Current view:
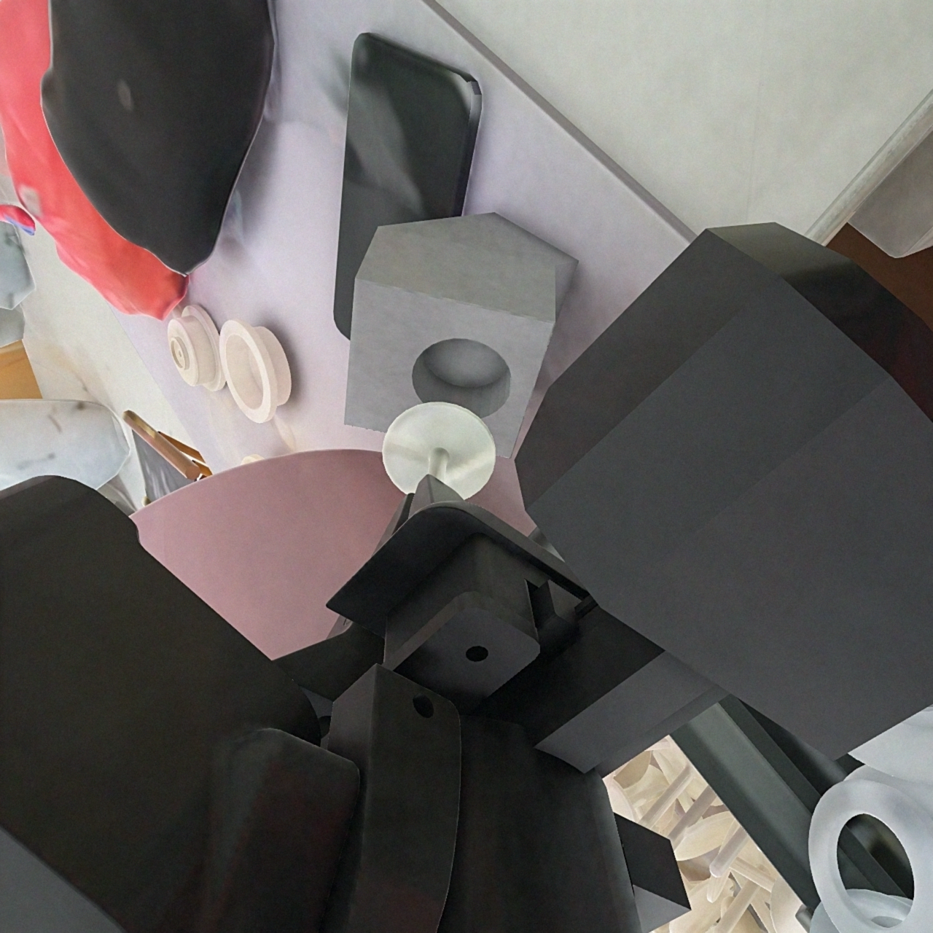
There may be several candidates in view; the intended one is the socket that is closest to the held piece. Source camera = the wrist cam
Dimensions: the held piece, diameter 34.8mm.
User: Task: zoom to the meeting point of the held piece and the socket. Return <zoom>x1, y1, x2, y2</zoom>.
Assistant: <zoom>340, 320, 590, 570</zoom>
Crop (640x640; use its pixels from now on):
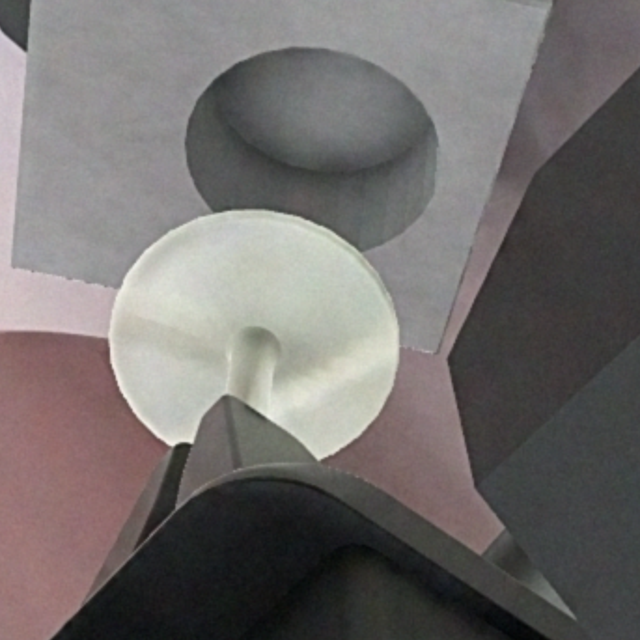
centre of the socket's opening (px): (312, 157)
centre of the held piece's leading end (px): (254, 341)
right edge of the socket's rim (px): (439, 180)
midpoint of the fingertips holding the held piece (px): (233, 457)
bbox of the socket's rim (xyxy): [185, 47, 440, 256]
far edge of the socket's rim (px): (294, 255)
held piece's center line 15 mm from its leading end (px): (246, 402)
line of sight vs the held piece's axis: 27.5°
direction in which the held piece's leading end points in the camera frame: [0.03, -0.48, 0.88]
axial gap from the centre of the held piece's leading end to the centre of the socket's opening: 39 mm
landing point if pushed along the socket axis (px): (289, 150)
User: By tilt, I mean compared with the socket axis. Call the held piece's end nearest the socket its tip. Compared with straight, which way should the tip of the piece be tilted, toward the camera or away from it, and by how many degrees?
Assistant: Toward the camera, 15.4°
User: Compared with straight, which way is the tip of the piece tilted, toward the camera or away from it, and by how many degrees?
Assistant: Away from the camera, 15.4°
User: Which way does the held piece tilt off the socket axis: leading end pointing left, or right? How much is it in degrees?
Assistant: left, 1.4°
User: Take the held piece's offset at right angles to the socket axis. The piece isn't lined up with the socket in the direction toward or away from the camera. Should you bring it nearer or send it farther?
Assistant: Farther
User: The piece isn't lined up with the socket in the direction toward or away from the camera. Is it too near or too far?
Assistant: Too near
